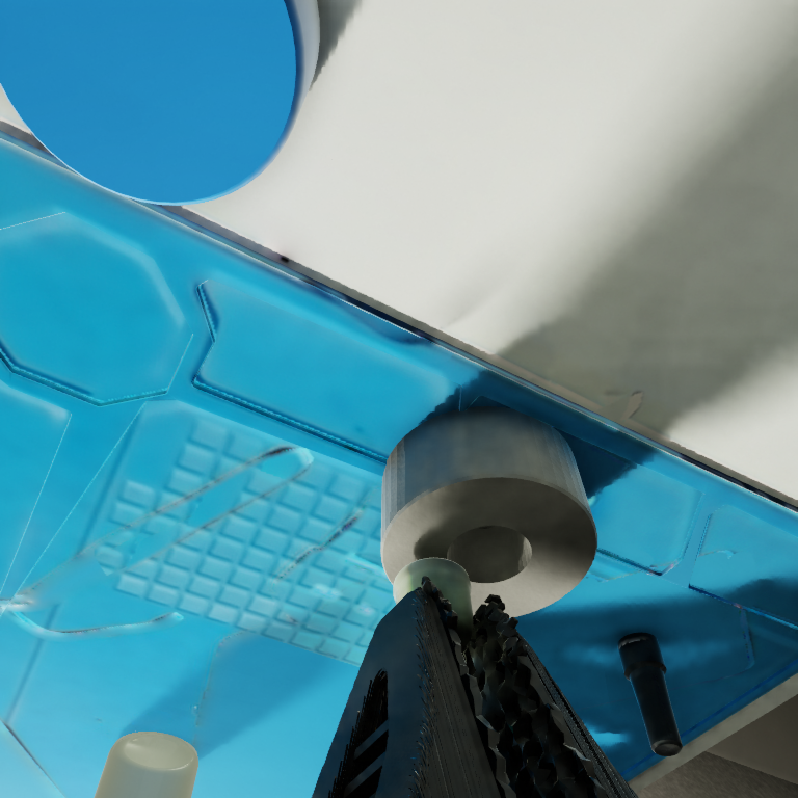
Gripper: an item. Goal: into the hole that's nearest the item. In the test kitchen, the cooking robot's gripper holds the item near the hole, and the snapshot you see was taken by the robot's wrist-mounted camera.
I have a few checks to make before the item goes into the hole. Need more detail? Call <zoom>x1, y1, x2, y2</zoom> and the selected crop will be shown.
<zoom>270, 430, 570, 730</zoom>
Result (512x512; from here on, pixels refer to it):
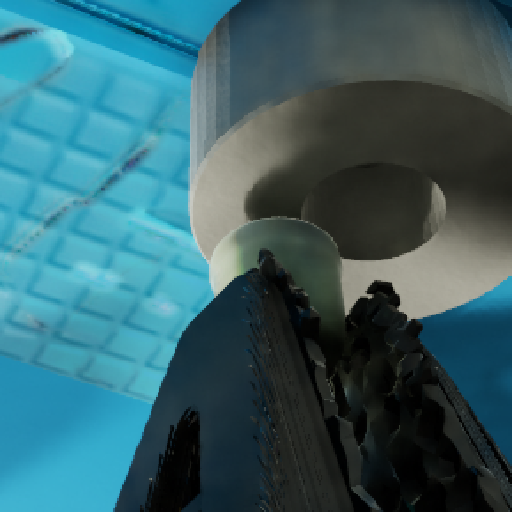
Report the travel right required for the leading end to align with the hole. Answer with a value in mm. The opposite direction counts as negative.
11.5
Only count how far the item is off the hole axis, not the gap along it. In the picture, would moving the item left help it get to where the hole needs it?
No
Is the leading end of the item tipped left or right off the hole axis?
Left
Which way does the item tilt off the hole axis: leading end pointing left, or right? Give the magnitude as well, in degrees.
Left, 3 degrees
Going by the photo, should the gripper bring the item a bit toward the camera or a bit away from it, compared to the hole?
A bit toward the camera, 1.9 mm.
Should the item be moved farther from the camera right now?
No
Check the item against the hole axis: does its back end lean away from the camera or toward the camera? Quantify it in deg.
Toward, 4 degrees
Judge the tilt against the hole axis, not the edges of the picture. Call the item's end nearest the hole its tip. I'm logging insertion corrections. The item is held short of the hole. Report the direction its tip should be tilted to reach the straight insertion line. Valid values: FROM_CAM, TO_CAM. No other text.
TO_CAM
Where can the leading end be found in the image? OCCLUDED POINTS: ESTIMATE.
(274, 265)
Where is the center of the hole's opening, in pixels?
(373, 213)
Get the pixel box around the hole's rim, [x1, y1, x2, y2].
[301, 162, 445, 261]
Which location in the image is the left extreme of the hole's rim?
(300, 219)
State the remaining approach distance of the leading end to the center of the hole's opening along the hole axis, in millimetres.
4.6 mm
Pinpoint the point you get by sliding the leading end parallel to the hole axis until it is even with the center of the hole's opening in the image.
(273, 232)
